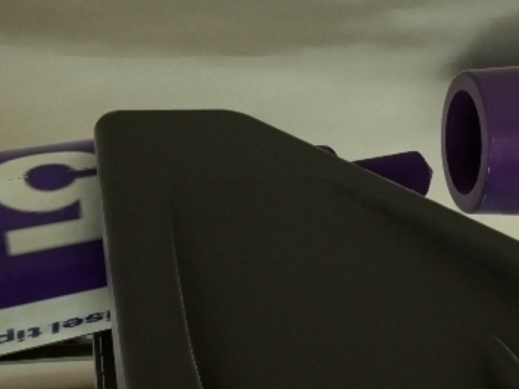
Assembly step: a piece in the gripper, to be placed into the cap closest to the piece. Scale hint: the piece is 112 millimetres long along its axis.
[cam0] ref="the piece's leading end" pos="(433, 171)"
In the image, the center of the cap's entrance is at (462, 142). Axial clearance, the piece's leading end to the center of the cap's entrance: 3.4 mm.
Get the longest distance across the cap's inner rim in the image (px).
105
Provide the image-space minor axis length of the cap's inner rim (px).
36
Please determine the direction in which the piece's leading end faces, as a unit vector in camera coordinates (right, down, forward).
[0.84, -0.14, 0.52]
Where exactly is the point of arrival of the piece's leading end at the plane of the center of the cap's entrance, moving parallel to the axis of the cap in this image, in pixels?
(463, 170)
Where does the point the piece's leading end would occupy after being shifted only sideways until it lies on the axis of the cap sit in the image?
(432, 143)
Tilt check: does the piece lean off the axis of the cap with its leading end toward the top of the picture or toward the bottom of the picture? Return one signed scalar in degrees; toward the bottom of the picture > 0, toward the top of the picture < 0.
-7
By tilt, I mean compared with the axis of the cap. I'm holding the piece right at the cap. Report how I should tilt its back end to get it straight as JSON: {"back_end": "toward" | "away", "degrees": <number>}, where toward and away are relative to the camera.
{"back_end": "away", "degrees": 13}
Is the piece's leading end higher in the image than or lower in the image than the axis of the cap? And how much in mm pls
3.0 mm lower
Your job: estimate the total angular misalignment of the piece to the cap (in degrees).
15
